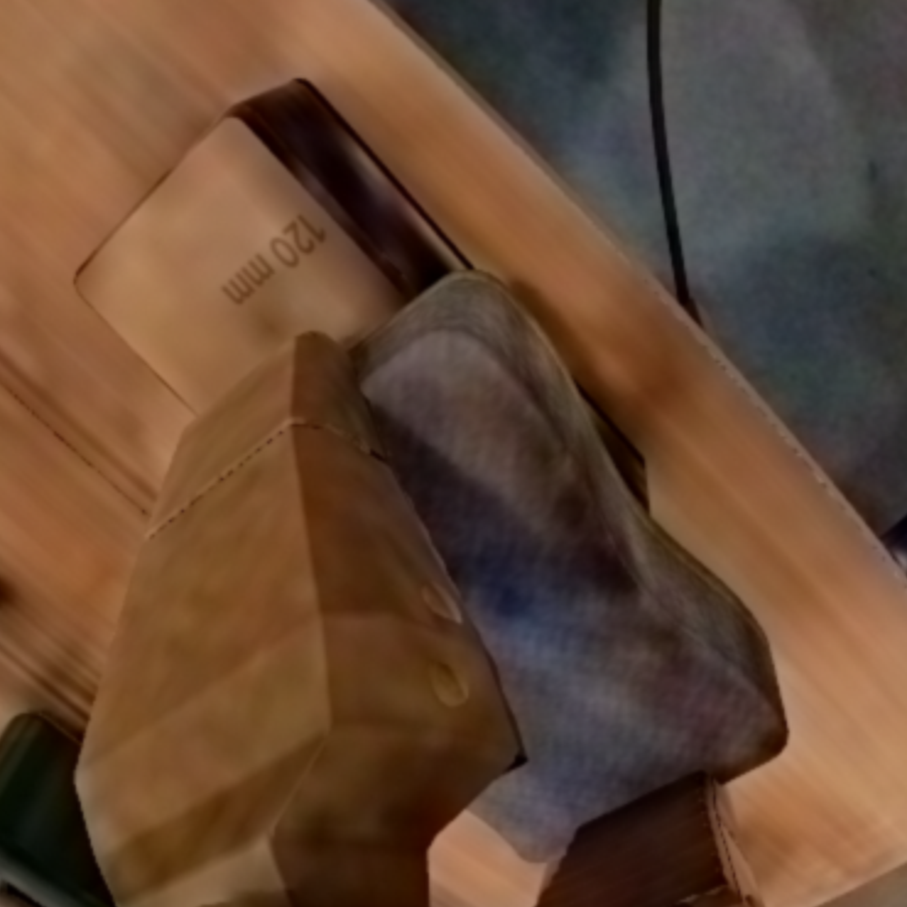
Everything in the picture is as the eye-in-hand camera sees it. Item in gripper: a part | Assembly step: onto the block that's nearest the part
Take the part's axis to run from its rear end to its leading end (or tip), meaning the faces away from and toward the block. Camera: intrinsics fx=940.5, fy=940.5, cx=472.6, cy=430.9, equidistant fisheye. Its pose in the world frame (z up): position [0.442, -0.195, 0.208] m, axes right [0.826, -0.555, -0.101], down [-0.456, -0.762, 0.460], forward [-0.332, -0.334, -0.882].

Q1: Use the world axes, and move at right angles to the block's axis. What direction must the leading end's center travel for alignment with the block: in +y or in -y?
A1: +y
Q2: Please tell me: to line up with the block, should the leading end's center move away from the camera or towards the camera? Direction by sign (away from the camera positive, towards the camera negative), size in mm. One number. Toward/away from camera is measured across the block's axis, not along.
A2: -23.6
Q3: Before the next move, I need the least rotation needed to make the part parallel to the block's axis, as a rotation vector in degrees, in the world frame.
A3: [0, -1, 0]
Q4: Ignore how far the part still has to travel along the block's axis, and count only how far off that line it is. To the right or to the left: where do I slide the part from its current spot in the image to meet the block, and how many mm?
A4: To the left, 36.0 mm
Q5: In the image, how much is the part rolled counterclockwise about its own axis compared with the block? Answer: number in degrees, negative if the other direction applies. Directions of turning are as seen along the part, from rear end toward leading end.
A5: -3
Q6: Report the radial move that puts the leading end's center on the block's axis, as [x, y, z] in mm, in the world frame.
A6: [-6.9, 42.4, 0.0]
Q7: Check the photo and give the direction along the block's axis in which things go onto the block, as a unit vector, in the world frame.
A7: [0.00, 0.00, -1.00]
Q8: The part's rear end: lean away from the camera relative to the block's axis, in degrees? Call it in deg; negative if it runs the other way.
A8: -1
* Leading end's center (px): (504, 564)
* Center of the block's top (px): (362, 424)
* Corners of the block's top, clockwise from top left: (240, 93), (660, 560), (462, 677), (63, 283)
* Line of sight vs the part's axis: 35°
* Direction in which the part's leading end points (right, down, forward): [0.09, -0.45, 0.89]
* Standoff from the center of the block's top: 1.7 mm
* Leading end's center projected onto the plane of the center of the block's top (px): (504, 560)
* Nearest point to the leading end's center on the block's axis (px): (360, 427)
